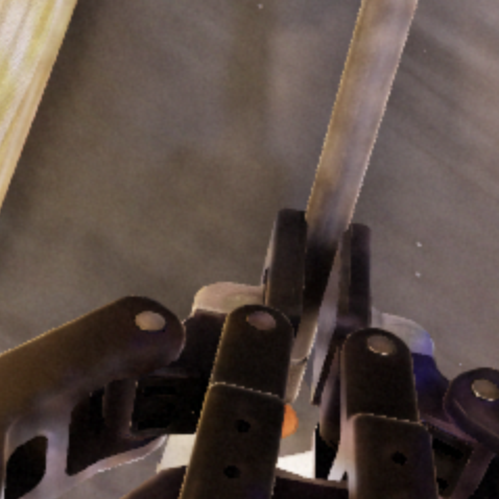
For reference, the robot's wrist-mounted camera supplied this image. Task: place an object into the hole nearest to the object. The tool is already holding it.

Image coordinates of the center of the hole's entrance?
(269, 415)

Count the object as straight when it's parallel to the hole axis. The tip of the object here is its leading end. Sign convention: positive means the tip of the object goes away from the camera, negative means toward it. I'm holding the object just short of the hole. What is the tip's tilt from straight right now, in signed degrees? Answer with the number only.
-3

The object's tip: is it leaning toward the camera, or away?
toward

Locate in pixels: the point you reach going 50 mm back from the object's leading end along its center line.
(326, 222)

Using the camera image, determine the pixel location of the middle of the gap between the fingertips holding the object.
(315, 253)

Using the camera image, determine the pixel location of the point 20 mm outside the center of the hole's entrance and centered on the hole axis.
(294, 359)

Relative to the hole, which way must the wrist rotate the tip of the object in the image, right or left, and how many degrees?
Left, 6 degrees

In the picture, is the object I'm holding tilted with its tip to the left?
No

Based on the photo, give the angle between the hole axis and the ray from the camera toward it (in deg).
42 deg

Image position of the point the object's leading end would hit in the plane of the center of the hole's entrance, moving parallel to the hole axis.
(274, 400)

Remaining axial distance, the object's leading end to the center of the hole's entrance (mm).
2.7 mm

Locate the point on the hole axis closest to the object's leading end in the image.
(272, 408)

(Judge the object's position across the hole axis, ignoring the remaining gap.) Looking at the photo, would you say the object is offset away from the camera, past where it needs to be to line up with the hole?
Yes

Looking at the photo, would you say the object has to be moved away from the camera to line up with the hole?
No

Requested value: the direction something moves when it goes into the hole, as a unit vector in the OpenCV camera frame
[-0.28, 0.67, 0.68]

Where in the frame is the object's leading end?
(277, 393)
